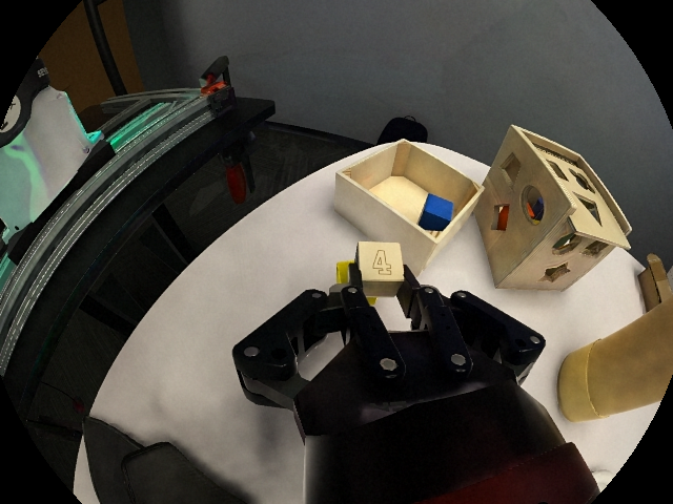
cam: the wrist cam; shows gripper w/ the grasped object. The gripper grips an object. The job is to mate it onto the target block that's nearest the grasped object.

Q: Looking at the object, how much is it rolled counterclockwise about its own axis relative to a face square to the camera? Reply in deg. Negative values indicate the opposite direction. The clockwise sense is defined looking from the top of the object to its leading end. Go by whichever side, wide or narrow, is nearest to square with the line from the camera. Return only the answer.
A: +21
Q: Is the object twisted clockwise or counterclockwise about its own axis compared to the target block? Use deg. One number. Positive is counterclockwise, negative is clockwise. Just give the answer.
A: -9
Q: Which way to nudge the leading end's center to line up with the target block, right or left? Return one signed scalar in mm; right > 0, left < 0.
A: -12.2
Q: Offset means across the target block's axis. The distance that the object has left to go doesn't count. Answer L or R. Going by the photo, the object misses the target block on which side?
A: R
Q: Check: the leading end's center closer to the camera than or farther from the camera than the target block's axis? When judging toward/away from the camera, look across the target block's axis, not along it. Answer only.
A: Closer
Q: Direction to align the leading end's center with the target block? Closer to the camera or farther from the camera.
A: Farther
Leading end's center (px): (374, 279)
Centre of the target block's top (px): (358, 275)
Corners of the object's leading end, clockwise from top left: (354, 262), (391, 262), (395, 298), (354, 297)
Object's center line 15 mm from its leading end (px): (377, 270)
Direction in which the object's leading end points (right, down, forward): [-0.03, 0.54, 0.84]
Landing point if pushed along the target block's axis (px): (372, 283)
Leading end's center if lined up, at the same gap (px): (359, 272)
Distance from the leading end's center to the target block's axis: 12.6 mm
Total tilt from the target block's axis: 2°
